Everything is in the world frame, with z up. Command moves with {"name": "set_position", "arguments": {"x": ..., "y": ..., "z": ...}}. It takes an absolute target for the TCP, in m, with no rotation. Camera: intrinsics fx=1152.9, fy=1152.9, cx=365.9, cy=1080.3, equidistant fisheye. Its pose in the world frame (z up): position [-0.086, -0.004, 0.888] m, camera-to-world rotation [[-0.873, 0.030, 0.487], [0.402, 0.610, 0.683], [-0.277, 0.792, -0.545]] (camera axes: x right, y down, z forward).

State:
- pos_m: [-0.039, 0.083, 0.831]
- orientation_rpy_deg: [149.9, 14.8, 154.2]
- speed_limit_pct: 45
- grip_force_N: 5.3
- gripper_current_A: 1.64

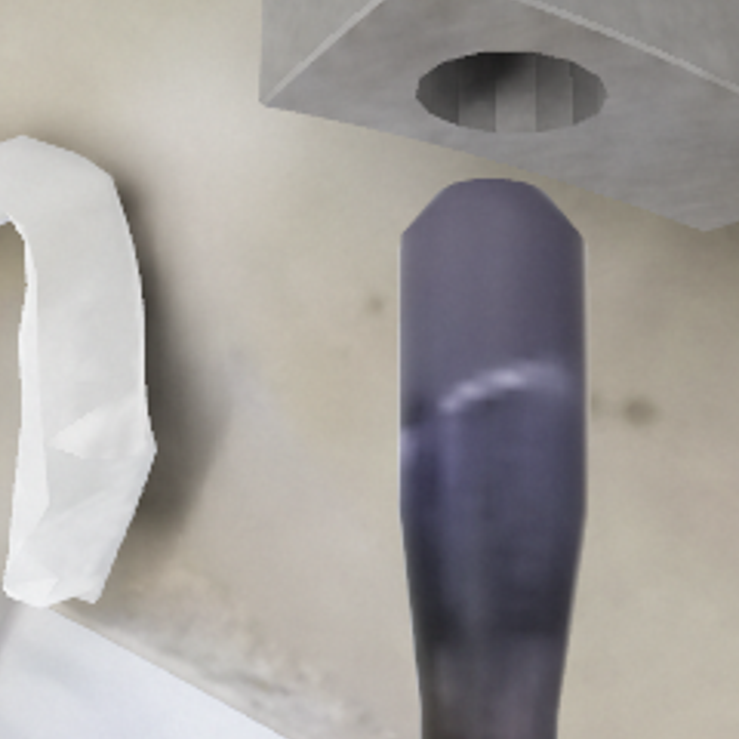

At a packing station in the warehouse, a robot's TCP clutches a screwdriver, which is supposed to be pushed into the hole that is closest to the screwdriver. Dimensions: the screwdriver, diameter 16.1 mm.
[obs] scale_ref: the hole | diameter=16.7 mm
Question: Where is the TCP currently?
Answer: [-0.039, 0.083, 0.831]
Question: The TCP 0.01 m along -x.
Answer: {"name": "set_position", "arguments": {"x": -0.049, "y": 0.083, "z": 0.831}}
